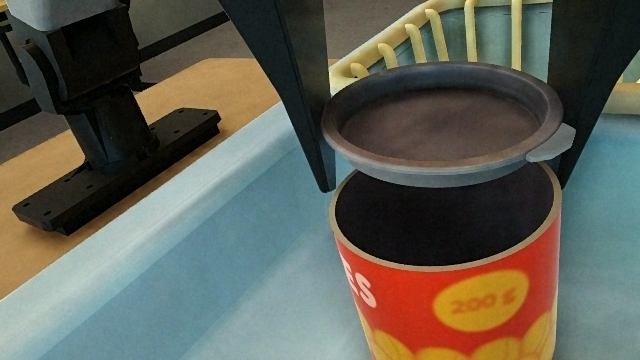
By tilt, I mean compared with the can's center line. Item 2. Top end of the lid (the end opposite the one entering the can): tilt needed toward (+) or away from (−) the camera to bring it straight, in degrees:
-2°
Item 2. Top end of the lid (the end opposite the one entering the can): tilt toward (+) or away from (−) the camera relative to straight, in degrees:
2°
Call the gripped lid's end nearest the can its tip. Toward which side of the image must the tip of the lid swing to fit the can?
Right
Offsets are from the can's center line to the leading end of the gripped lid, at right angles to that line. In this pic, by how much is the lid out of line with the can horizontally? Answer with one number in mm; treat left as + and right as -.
-1.6 mm
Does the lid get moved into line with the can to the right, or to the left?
left
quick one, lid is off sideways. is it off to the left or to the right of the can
to the right
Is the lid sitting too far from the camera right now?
Yes
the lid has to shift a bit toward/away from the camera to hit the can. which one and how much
toward, 16.0 mm
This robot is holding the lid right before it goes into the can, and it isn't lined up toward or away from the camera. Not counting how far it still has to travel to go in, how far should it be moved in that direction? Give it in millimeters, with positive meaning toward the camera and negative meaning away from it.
+16.0 mm
